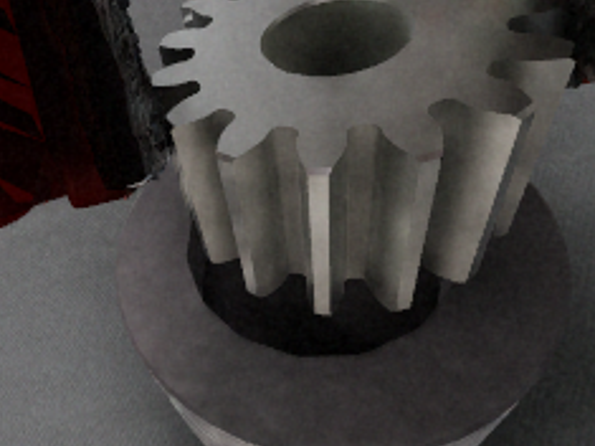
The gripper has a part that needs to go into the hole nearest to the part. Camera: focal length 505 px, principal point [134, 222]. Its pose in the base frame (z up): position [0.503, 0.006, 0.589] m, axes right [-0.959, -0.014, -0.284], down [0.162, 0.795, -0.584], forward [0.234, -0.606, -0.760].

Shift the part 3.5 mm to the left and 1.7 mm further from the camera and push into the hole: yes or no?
No. Swing the part's tail end 3° nearer to the camera, pivoting on its lower end. Then make that move, and guide it straight in.
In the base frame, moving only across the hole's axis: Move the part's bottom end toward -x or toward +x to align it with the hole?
+x
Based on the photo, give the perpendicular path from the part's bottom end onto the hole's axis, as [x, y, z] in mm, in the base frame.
[3.1, -2.4, 0.0]
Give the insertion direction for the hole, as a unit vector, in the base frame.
[0.00, 0.00, -1.00]
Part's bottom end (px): [334, 188]
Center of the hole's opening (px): [310, 236]
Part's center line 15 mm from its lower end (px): [333, 106]
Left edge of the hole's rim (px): [187, 236]
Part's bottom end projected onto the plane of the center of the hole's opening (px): [332, 245]
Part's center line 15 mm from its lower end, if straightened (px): [336, 110]
